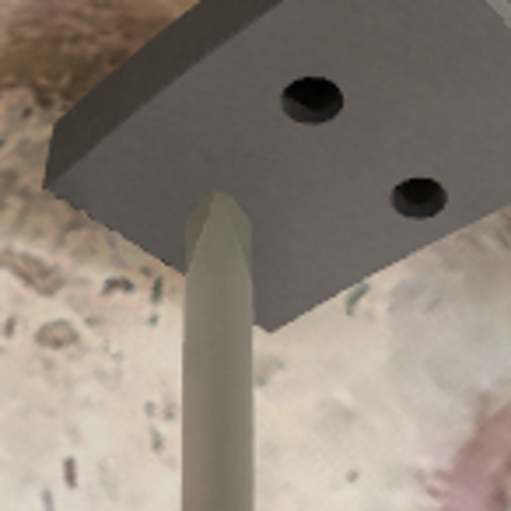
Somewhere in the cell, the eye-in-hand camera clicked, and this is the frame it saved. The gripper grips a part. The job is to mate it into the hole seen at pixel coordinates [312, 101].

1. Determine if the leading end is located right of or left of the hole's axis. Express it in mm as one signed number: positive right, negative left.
-9.6

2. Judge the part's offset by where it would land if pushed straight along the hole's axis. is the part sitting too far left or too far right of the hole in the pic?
too far left
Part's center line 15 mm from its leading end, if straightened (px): [219, 297]

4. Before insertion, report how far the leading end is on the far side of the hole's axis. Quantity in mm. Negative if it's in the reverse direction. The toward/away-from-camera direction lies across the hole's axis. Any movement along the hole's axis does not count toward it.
-1.8

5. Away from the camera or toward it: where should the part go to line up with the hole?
Away from it

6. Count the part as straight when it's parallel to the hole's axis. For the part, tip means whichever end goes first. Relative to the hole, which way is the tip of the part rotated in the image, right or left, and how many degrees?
Right, 2 degrees
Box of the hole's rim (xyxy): [280, 77, 343, 124]
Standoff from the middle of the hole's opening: 20.4 mm
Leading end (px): [218, 196]
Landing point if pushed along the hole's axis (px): [216, 92]

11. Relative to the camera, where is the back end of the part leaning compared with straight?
Away from the camera

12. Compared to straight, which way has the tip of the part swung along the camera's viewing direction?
Toward the camera
